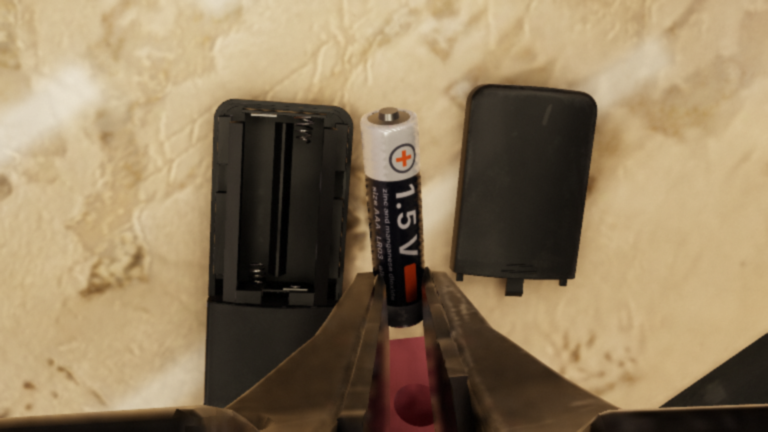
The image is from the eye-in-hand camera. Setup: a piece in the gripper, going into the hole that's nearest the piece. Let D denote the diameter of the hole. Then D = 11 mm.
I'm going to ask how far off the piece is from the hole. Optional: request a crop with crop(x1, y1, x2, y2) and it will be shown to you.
crop(210, 12, 630, 432)
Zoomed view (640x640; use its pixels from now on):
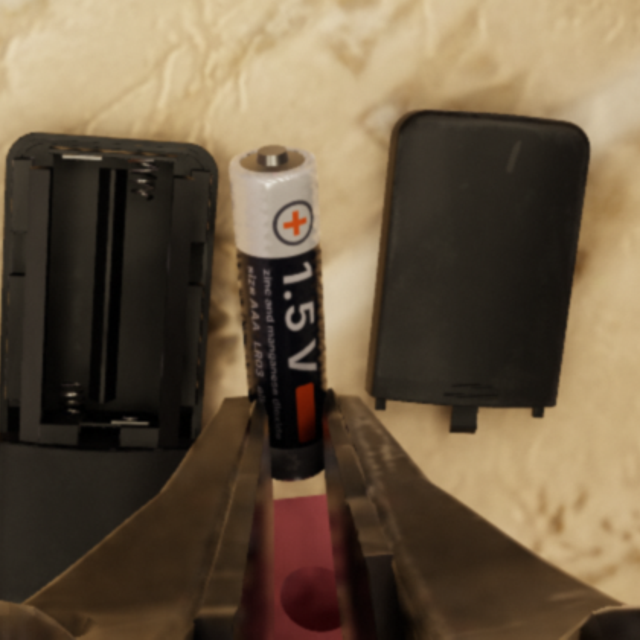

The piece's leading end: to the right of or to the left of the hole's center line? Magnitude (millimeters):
left, 8 mm

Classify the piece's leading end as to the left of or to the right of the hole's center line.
left

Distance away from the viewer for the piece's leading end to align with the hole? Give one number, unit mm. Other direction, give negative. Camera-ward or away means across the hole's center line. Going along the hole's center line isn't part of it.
-4

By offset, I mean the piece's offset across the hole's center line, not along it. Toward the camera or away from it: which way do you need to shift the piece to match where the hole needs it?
Toward

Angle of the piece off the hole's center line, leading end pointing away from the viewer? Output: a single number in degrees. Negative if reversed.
-11

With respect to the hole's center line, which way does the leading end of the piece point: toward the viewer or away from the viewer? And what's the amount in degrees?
toward, 11°

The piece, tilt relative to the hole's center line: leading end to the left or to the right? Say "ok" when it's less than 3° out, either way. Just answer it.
right

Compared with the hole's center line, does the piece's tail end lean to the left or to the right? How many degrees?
left, 14°
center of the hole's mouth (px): (317, 598)
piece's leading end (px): (292, 459)
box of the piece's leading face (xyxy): [254, 437, 330, 483]
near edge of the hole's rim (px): (309, 630)
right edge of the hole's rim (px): (353, 608)
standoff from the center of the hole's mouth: 24 mm
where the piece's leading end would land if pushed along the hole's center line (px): (267, 562)
